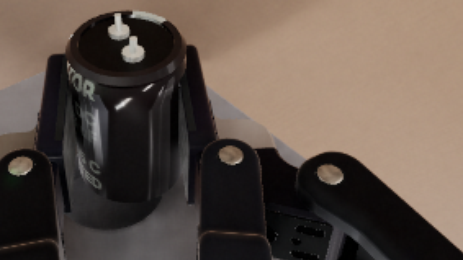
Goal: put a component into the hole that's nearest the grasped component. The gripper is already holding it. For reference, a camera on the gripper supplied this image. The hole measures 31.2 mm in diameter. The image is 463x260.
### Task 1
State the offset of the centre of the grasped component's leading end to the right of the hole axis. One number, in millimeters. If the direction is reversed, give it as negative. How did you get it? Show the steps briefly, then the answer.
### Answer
Leading end at (131, 162), hole at (109, 183)
Gap along the axis ≈ 2.6 mm
Pushed straight in, it lands at (131, 168)
Its miss has a component of 22.7 px to the right
Scale that way ≈ 3.45 px/mm
Offset = 22.7 / 3.45 = 6.6 mm
Final answer: 6.6
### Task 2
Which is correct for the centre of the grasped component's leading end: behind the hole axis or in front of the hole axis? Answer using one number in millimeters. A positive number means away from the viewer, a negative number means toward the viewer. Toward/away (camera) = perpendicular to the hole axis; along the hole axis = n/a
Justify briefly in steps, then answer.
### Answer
Leading end at (131, 162), hole at (109, 183)
Gap along the axis ≈ 2.6 mm
Pushed straight in, it lands at (131, 168)
Its miss has a component of 13.9 px away from the viewer
Scale that way ≈ 2.64 px/mm
Offset = 13.9 / 2.64 = 5.3 mm
Final answer: 5.3
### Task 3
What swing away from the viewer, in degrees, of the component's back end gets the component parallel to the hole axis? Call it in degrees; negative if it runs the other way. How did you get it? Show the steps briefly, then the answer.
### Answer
If it were straight, the component would be seen about 43° from end-on
It's seen about 42° from end-on
Its back end leans 43 - 42 = 1° toward the viewer, so its leading end points away from the viewer
Final answer: 1
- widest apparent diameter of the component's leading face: 103 px
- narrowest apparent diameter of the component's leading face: 79 px
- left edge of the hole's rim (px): (54, 186)
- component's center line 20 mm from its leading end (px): (129, 112)
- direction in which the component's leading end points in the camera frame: [0.02, 0.82, 0.58]
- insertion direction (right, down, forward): [0.02, 0.83, 0.56]
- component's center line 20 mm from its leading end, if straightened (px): (130, 111)
